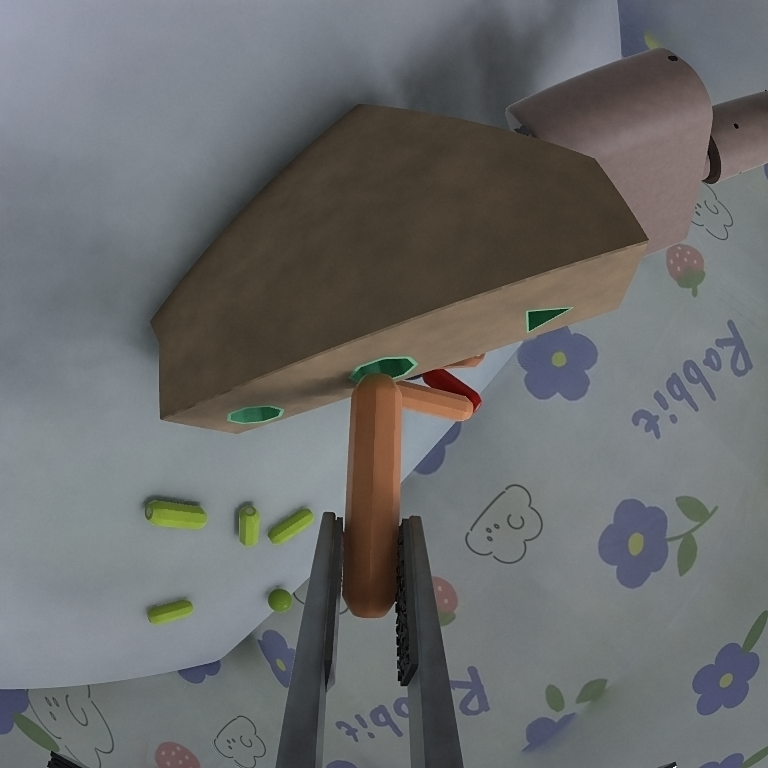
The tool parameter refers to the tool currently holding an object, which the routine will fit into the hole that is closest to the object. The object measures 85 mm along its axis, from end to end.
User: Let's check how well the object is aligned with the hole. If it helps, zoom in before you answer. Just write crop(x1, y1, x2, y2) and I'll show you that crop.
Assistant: crop(270, 300, 500, 530)
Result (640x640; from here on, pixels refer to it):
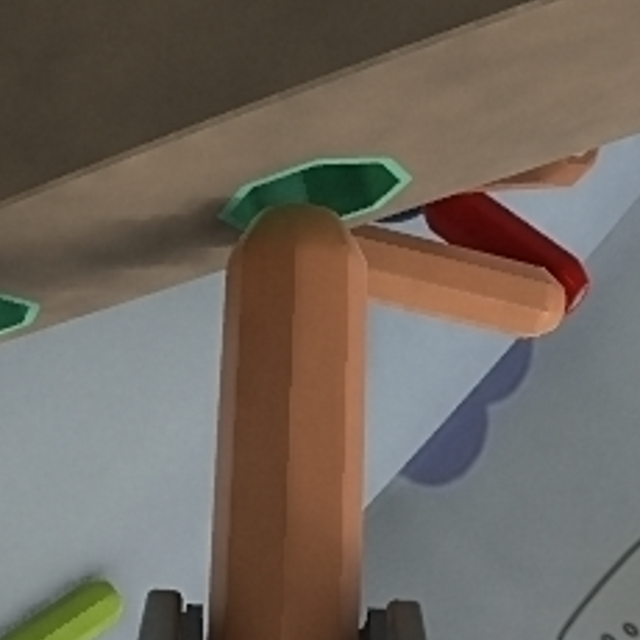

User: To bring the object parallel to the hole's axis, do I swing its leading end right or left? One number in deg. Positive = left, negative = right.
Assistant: 14

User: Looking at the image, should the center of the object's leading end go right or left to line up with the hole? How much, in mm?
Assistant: right, 2.7 mm

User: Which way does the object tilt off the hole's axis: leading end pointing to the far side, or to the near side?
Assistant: far side

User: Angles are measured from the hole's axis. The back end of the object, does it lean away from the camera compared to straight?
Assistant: No

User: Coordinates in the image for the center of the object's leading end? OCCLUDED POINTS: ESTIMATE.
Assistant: (298, 217)

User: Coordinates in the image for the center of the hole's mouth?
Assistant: (315, 197)

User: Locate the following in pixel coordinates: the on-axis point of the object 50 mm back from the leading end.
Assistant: (284, 602)

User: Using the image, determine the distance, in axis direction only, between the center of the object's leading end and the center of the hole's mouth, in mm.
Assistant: 1.6 mm

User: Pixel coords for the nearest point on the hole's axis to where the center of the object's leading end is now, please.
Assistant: (318, 209)

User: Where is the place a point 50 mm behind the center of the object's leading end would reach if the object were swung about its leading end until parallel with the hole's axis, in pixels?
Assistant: (383, 593)

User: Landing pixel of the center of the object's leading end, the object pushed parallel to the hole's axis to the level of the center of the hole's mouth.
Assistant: (296, 206)
